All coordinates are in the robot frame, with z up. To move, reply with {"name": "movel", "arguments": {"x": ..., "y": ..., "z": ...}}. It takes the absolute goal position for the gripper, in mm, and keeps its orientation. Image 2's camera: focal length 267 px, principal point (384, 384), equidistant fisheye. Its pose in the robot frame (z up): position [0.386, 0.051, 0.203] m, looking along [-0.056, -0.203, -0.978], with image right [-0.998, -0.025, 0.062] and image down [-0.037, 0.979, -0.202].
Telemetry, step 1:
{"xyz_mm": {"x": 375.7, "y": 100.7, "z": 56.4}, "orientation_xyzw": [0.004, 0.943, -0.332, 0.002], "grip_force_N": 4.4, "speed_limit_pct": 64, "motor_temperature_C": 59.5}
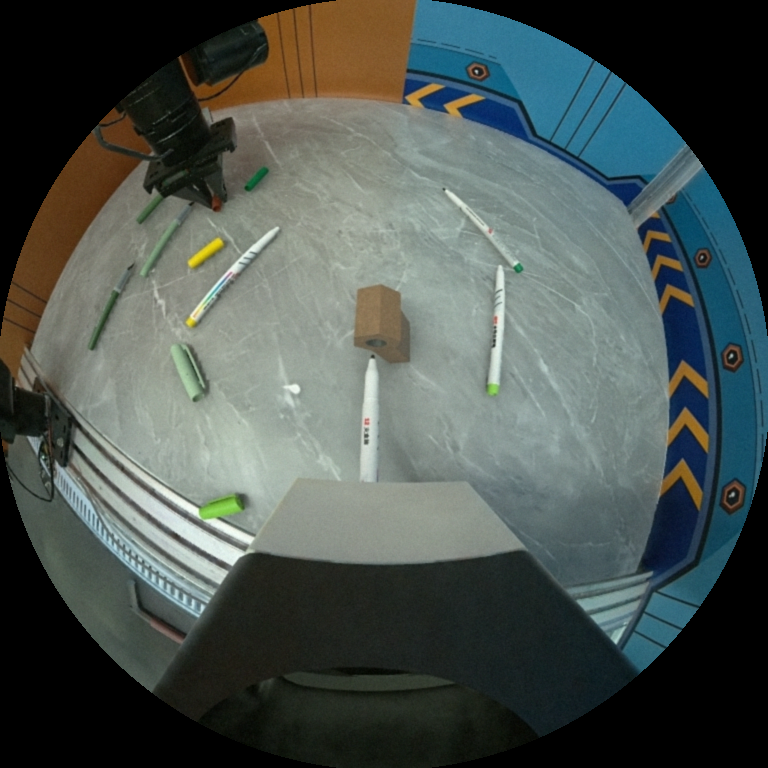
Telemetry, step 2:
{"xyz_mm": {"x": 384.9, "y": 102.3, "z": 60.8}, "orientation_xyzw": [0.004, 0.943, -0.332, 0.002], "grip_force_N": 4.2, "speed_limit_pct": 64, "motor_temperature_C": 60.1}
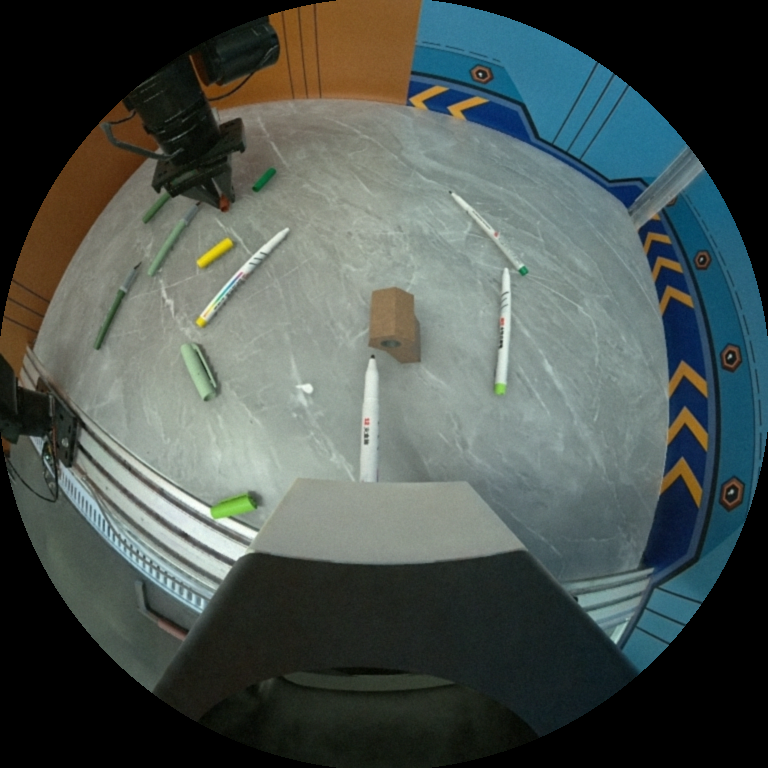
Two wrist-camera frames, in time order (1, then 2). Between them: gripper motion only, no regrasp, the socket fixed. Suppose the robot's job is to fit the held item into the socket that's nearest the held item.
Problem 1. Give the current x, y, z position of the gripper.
{"x": 384.9, "y": 102.3, "z": 60.8}
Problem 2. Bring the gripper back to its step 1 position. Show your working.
Now at {"x": 384.9, "y": 102.3, "z": 60.8}
Move by {"x": -9.2, "y": -1.6, "z": -4.4}
x: 384.9 - 9.2 = 375.7
y: 102.3 - 1.6 = 100.7
z: 60.8 - 4.4 = 56.4
Final answer: {"name": "movel", "arguments": {"x": 375.7, "y": 100.7, "z": 56.4}}
